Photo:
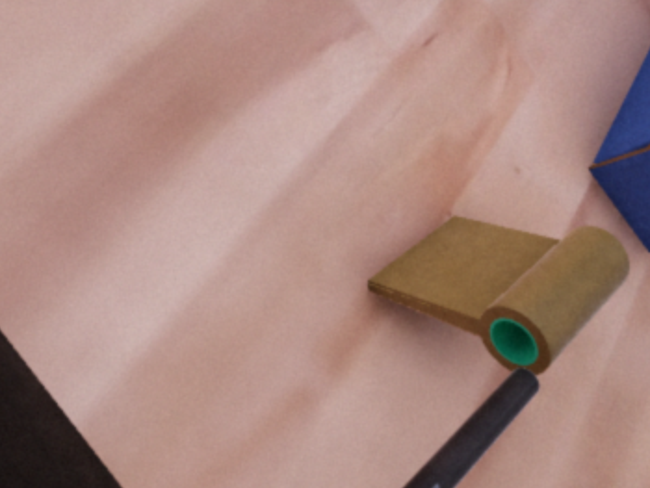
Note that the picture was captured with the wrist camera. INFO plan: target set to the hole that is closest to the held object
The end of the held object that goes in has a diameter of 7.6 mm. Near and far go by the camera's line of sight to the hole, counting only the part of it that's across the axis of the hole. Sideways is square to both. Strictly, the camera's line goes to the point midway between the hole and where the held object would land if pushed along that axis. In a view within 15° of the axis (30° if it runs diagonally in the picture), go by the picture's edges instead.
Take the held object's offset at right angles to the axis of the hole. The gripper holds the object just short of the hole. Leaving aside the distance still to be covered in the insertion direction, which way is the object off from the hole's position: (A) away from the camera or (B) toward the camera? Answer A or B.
B

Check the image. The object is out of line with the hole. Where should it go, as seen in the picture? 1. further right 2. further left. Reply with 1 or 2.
2

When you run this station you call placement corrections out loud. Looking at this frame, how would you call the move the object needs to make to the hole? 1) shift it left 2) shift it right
1

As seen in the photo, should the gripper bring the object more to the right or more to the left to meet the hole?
It should bring it more to the left.

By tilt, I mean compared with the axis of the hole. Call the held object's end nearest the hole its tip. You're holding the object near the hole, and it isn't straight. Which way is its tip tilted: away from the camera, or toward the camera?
toward

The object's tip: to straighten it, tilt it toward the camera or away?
Away, by 4.5°.

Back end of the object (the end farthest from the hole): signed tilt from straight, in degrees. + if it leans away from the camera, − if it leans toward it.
4.5°
